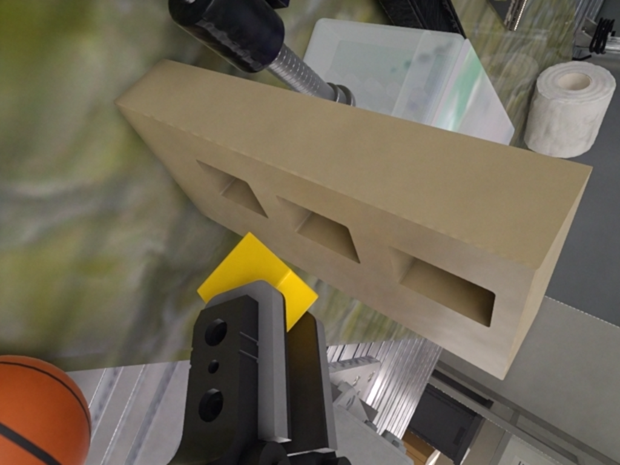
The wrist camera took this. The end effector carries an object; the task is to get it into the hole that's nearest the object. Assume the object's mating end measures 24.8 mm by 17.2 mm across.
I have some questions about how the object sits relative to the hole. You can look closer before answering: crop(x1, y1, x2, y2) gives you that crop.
crop(200, 140, 370, 310)
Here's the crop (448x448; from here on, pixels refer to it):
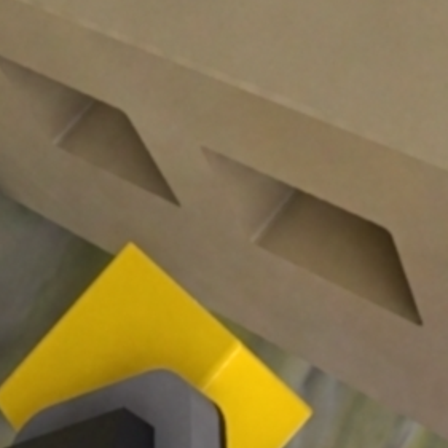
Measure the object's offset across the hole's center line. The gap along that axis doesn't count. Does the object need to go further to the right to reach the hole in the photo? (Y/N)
Y
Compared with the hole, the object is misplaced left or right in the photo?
Left
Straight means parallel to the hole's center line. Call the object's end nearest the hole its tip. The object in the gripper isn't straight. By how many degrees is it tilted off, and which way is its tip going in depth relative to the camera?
13°, tip toward the camera
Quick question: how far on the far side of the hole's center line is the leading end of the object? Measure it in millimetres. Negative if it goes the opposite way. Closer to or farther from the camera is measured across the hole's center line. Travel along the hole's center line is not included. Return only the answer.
-0.7
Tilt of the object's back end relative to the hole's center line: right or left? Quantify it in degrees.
4° left
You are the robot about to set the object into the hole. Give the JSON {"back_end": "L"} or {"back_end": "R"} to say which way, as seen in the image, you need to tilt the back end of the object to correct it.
{"back_end": "R"}
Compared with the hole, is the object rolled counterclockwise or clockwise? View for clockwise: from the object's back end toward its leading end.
Counterclockwise
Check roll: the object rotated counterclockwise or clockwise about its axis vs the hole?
Counterclockwise
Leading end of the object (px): (220, 324)
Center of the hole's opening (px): (311, 236)
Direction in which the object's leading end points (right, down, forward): [0.68, -0.73, 0.10]
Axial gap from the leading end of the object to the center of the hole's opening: 15.7 mm
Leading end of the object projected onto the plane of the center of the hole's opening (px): (300, 224)
